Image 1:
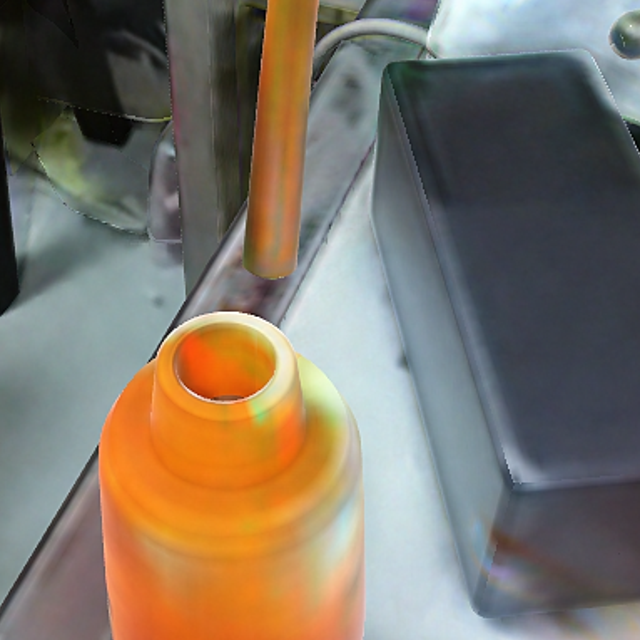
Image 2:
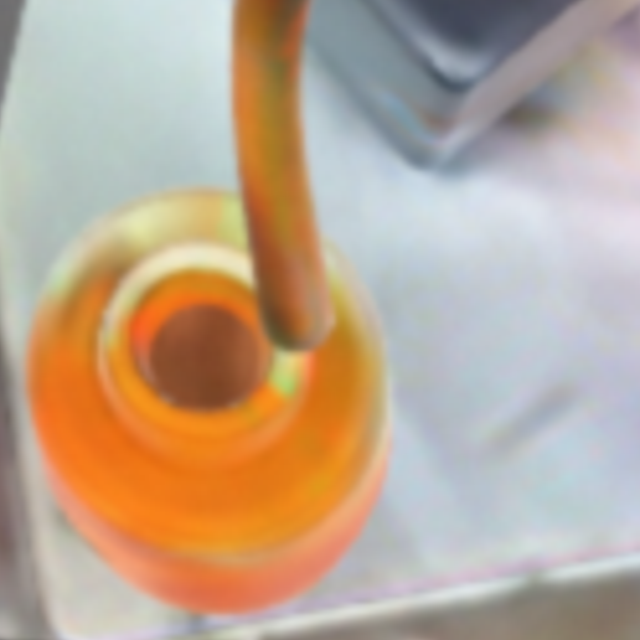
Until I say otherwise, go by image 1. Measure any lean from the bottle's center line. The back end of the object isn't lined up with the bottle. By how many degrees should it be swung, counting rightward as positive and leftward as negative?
-9°

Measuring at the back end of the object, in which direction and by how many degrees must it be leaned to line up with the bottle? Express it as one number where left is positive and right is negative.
+9°

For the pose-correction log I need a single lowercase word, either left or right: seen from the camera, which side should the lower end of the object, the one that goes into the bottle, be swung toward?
right

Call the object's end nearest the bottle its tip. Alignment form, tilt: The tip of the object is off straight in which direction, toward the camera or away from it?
The tip is off straight by 13° toward the camera.

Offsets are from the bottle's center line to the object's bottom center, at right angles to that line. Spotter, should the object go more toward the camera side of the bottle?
No

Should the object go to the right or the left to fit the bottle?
It should go to the left.

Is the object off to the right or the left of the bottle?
It's off to the right.

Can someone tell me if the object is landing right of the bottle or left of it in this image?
It's landing right of it.
